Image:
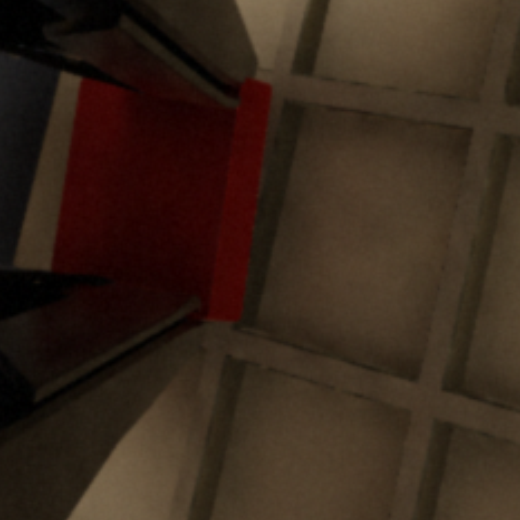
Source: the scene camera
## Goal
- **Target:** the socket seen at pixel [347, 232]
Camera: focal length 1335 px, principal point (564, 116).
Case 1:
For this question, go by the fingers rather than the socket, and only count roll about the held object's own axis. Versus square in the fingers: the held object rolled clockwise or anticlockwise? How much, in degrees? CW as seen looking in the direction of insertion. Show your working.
Across its leading end, its midline runs from (158, 312) to (191, 83)
Square in the fingers, that would run from (148, 310) to (201, 84)
So it's rolled about 7° anticlockwise
Final answer: anticlockwise, 7°
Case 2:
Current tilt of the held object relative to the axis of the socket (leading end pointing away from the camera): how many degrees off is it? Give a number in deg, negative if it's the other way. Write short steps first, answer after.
If it were straight, the held object would be seen about 47° from end-on
It's seen about 48° from end-on
Its rear end leans 48 - 47 = 1° further from the camera, so its leading end points nearer to the camera
Final answer: -1
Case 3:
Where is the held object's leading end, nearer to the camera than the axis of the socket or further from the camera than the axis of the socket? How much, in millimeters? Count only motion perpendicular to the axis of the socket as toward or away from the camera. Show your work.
Leading end at (174, 196), socket at (347, 232)
Gap along the axis ≈ 9.7 mm
Pushed straight in, it lands at (237, 208)
Its miss has a component of 112.8 px further from the camera
Scale that way ≈ 6.74 px/mm
Offset = 112.8 / 6.74 = 16.7 mm
Final answer: further, 16.7 mm
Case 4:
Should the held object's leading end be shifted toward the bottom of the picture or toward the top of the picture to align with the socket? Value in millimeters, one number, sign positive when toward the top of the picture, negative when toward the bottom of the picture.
-0.4
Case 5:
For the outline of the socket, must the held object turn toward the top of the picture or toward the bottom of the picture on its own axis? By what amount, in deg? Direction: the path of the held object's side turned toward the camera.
down, 7°
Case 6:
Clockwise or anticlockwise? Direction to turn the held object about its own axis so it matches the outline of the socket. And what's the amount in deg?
clockwise, 7°
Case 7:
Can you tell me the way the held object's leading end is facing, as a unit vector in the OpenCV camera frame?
[0.51, 0.18, 0.84]
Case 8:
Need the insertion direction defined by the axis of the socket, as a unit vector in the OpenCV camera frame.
[0.50, 0.19, 0.85]
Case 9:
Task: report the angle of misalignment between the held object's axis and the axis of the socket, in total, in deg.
1°
